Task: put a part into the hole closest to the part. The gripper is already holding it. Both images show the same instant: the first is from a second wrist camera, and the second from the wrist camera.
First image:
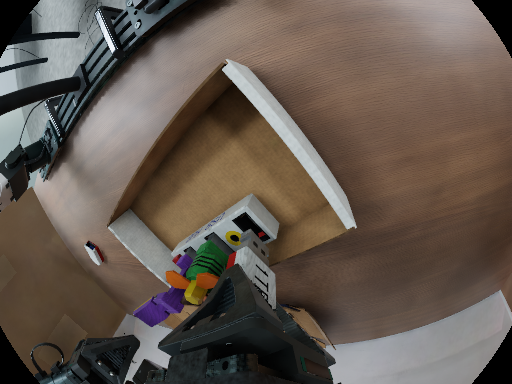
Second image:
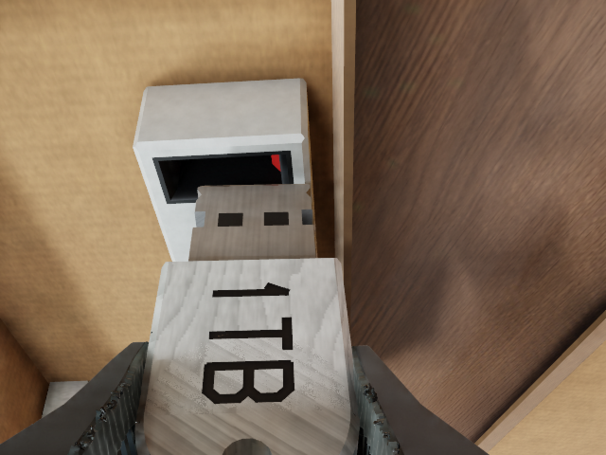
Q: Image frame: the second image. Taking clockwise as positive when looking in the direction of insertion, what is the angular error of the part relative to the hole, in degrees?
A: 4°

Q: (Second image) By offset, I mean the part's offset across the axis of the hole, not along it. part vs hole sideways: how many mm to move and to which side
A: 9.4 mm, left

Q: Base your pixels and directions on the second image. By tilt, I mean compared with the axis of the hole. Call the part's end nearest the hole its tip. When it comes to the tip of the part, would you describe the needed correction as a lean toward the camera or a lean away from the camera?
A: Toward

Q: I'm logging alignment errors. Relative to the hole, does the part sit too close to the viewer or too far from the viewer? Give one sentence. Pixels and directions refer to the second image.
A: It sits too close to the viewer.
